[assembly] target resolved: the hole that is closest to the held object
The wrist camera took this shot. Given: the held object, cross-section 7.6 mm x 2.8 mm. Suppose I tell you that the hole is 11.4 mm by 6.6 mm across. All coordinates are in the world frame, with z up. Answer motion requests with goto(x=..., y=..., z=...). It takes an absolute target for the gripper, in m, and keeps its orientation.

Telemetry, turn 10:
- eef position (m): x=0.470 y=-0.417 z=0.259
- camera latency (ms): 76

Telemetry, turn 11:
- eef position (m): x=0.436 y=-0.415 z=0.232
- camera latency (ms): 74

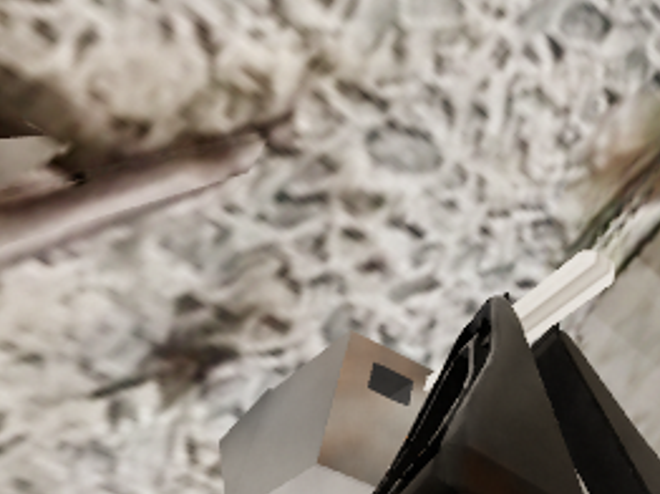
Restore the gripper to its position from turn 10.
goto(x=0.470, y=-0.417, z=0.259)

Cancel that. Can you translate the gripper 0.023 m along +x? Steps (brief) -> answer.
Now at x=0.436 y=-0.415 z=0.232
Move by x=0.023 y=0.000 z=0.000
x: 0.436 + 0.023 = 0.459
y: -0.415 + 0.000 = -0.415
z: 0.232 + 0.000 = 0.232
Answer: goto(x=0.459, y=-0.415, z=0.232)
